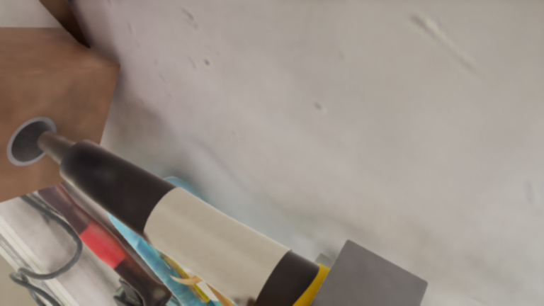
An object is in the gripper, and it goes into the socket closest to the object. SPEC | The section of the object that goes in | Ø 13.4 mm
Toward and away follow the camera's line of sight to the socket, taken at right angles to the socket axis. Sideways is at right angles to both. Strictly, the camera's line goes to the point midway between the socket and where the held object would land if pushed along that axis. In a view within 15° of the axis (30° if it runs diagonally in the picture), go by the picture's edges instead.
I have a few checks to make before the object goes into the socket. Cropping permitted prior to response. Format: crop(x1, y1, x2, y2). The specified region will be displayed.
crop(0, 20, 230, 250)
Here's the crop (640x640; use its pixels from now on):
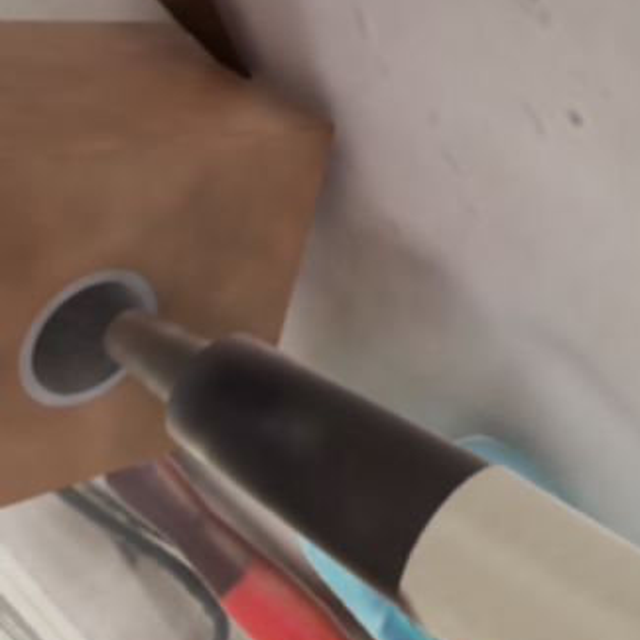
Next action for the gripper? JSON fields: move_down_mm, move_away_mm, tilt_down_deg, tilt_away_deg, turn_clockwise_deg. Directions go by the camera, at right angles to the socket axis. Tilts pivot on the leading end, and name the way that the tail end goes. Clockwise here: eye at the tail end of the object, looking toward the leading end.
{"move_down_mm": 2.7, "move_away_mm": 2.2, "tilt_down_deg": 3, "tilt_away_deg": -1, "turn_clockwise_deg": 0}
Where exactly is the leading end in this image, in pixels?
[126, 332]
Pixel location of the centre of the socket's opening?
[90, 338]
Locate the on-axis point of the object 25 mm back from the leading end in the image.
[303, 444]
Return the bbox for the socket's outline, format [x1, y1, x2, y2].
[31, 281, 145, 394]
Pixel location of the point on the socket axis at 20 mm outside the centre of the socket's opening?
[219, 431]
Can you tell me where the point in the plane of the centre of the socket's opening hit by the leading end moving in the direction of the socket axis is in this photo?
[96, 311]
